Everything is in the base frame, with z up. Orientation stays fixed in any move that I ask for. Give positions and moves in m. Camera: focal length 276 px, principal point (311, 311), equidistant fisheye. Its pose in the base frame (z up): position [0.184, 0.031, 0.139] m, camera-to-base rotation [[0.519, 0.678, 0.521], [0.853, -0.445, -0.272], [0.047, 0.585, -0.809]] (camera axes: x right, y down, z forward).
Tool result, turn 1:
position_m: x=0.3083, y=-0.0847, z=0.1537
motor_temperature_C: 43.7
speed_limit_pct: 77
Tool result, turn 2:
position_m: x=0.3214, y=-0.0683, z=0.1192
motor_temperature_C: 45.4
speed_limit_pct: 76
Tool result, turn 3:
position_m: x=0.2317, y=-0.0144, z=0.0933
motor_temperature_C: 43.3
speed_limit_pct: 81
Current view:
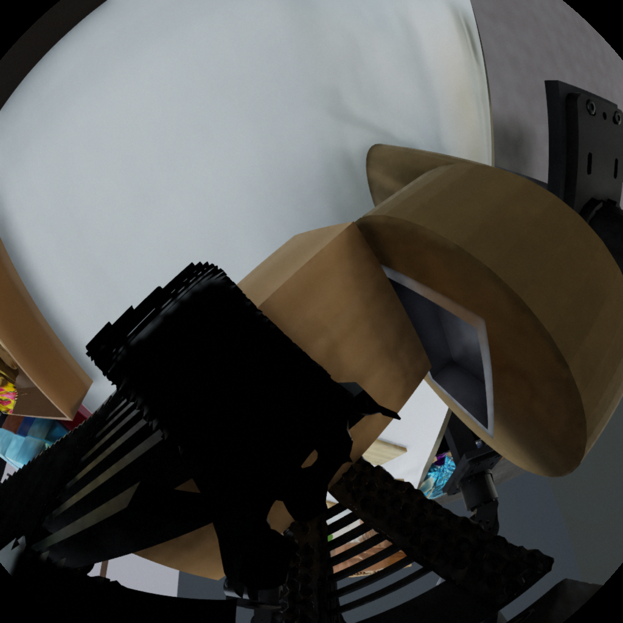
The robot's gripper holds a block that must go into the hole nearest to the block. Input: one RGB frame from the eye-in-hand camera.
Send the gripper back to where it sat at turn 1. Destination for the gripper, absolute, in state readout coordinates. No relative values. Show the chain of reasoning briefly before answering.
Now at x=0.2317, y=-0.0144, z=0.0933
Move by x=0.0766, y=-0.0703, z=0.0604
x: 0.2317 + 0.0766 = 0.3083
y: -0.0144 - 0.0703 = -0.0847
z: 0.0933 + 0.0604 = 0.1537
Final answer: x=0.3083, y=-0.0847, z=0.1537

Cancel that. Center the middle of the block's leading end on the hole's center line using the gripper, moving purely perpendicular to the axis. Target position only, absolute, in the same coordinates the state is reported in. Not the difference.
x=0.2511, y=-0.0067, z=0.1149
